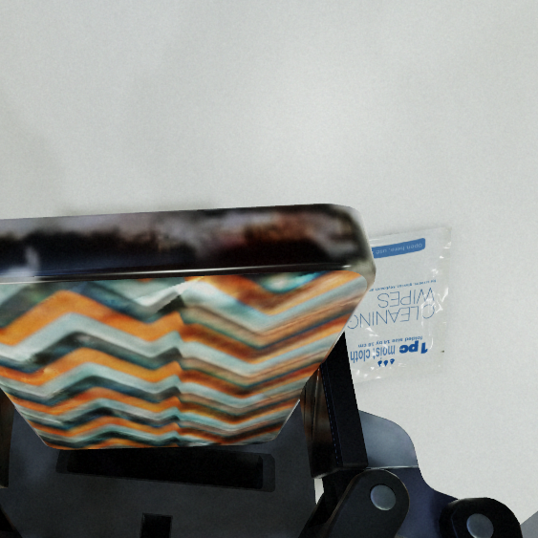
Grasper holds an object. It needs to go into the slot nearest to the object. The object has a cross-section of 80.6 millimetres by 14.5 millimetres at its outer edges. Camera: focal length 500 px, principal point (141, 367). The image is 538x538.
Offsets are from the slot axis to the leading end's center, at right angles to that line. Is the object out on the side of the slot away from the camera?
No

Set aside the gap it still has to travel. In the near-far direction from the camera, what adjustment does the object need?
Move it farther from the camera.

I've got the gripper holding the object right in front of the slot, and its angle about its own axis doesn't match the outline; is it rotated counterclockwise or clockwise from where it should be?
It's rotated 7° counterclockwise from where it should be.

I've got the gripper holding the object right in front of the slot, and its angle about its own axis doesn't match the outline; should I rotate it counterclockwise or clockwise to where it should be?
Rotate it 7° clockwise.

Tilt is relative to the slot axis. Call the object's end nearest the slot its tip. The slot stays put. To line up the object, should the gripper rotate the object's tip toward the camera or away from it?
Rotate the tip 12° toward the camera.

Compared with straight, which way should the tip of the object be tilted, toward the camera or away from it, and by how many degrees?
Toward the camera, 12°

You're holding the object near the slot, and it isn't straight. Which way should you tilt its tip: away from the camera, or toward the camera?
toward
